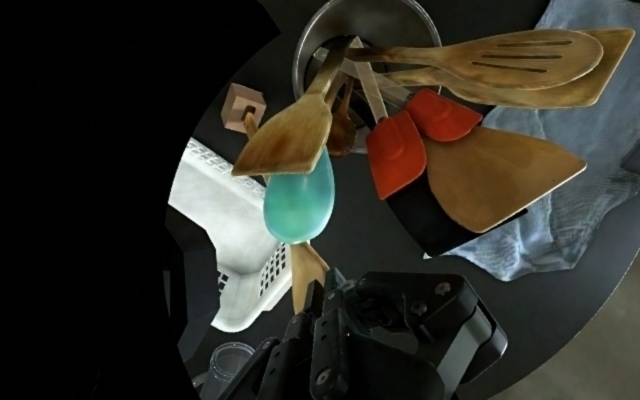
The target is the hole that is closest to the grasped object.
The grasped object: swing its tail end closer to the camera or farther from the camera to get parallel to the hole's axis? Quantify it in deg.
closer, 1.2 deg

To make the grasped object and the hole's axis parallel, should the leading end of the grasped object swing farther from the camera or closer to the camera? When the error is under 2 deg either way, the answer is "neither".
neither

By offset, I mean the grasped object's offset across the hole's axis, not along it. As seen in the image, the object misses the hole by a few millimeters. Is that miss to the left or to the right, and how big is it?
To the left, 3.0 mm

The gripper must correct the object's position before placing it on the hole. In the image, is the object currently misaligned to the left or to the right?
To the left

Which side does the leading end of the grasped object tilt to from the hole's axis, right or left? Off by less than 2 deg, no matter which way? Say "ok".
ok

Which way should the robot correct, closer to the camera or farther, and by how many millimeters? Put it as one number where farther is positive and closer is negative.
-2.4 mm

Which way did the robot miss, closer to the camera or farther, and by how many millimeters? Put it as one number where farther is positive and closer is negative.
+2.4 mm
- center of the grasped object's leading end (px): (247, 118)
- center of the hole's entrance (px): (248, 114)
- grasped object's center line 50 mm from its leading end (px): (256, 141)
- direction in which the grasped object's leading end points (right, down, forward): [-0.35, -0.70, 0.62]
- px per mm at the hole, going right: 0.8
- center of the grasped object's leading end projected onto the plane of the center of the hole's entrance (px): (246, 116)
